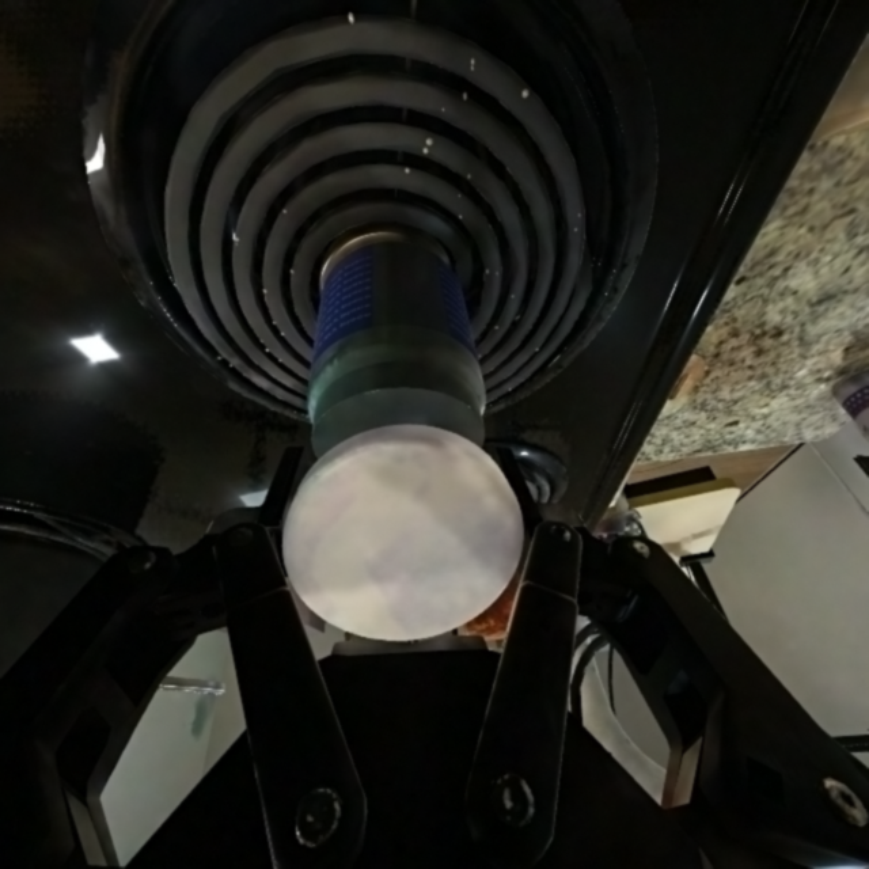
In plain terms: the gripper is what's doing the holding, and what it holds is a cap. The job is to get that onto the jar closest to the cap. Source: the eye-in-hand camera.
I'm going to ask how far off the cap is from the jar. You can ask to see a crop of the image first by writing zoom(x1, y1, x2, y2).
zoom(220, 310, 560, 650)
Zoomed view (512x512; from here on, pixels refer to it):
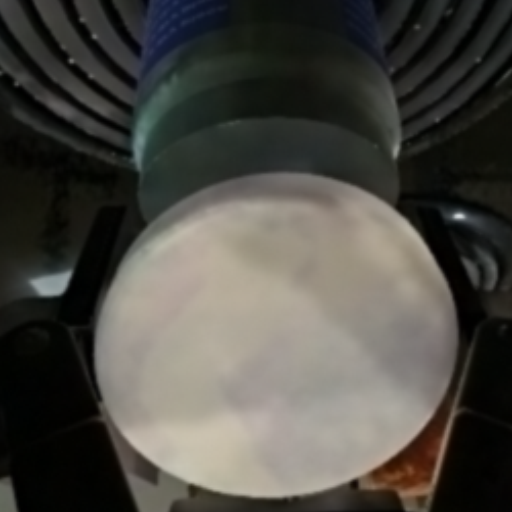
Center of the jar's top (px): (271, 205)
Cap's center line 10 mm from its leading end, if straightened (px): (280, 378)
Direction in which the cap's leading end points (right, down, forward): [-0.08, -0.35, 0.93]
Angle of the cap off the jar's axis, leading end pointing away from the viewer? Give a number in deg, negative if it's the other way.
+33
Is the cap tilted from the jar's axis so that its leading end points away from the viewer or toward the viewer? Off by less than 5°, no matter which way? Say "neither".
Away
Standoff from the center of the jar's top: 29.8 mm
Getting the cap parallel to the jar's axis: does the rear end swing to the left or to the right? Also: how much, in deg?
Right, 1°
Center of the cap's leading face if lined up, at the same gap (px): (276, 329)
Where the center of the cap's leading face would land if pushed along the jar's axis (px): (273, 205)
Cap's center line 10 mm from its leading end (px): (279, 359)
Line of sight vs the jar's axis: 55°
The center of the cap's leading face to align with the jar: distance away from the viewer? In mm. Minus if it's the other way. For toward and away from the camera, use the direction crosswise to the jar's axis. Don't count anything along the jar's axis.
+0.2
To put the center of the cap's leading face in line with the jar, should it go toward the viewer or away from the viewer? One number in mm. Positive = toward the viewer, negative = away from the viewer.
-0.2
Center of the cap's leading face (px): (278, 328)
